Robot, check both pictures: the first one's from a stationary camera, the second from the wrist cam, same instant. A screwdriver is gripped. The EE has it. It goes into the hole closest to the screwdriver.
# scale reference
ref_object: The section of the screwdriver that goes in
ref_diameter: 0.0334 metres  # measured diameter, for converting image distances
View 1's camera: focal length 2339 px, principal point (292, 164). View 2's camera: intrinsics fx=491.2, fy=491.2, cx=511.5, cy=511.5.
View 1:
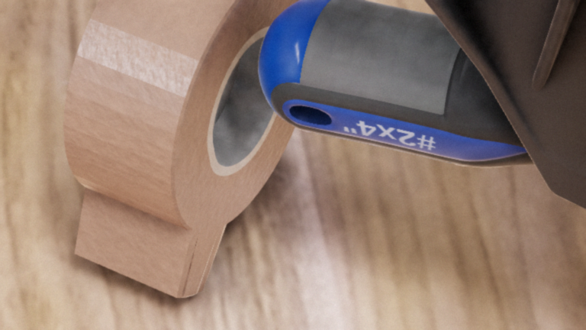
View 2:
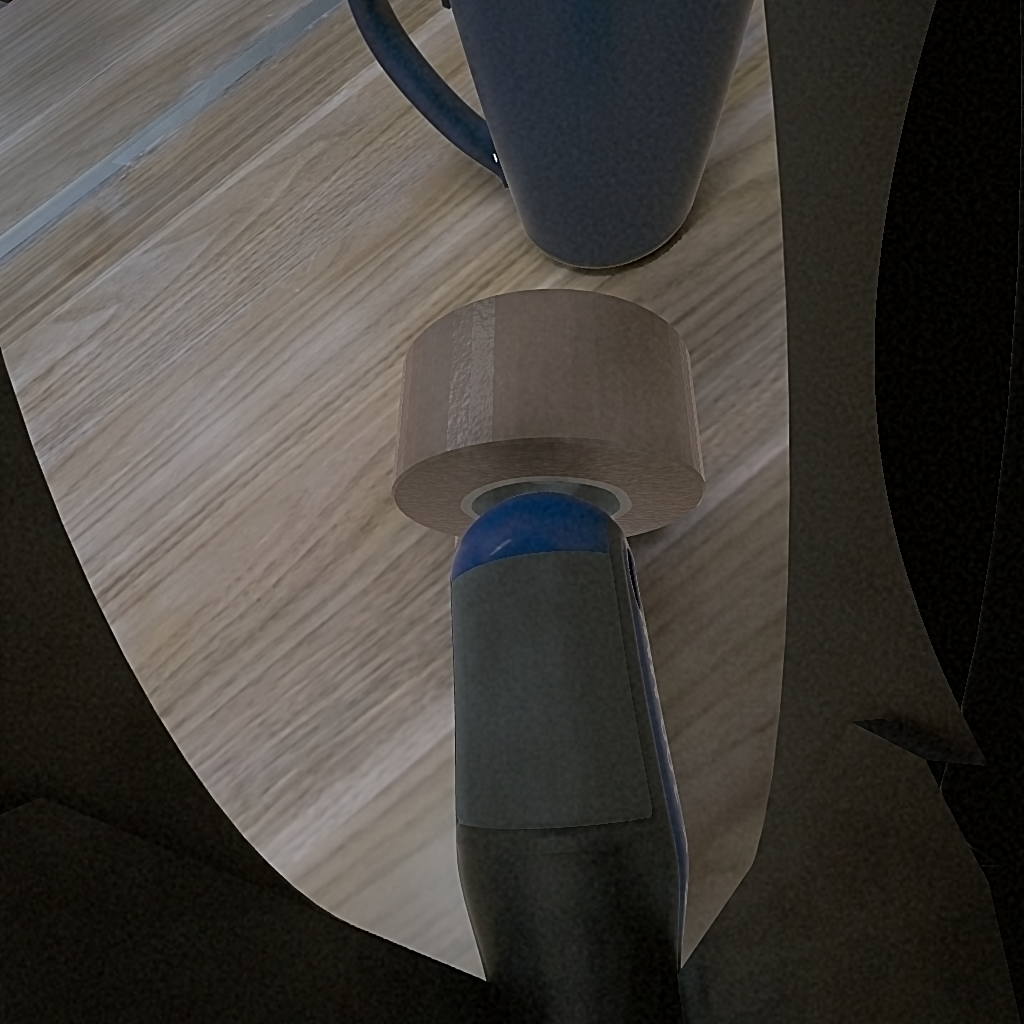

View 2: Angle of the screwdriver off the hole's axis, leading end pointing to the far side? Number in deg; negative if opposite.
7
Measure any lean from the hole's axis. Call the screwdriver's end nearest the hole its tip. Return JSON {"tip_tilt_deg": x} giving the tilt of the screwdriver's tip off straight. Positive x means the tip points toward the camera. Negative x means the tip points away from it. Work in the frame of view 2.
{"tip_tilt_deg": -7}
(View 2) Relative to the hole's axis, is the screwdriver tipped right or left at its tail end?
right
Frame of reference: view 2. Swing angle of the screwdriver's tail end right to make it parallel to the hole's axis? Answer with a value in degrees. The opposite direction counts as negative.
-5
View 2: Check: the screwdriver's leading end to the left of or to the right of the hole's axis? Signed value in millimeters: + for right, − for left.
-2.3
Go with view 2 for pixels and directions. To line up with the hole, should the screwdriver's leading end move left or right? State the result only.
right
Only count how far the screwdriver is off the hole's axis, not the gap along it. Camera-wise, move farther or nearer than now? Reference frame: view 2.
Farther
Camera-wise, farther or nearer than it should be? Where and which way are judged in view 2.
Nearer
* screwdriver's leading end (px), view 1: (268, 51)
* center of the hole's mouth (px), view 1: (249, 101)
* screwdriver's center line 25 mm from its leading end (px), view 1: (362, 71)
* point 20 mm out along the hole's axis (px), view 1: (319, 128)
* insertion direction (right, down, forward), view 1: [-0.86, -0.34, 0.37]
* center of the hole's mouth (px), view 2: (545, 508)
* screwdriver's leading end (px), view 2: (534, 504)
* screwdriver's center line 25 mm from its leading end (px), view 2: (548, 631)
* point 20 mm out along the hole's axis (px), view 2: (546, 593)
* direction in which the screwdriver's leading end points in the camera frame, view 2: [-0.07, -0.90, 0.42]
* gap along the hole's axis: 5.3 mm
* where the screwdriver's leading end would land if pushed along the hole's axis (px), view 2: (534, 480)
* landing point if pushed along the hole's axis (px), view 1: (249, 44)
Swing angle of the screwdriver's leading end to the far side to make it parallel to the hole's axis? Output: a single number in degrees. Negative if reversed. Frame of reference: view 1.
0
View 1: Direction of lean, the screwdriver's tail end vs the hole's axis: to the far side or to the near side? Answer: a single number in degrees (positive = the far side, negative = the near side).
0
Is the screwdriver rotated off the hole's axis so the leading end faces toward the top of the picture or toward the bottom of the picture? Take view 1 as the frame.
down
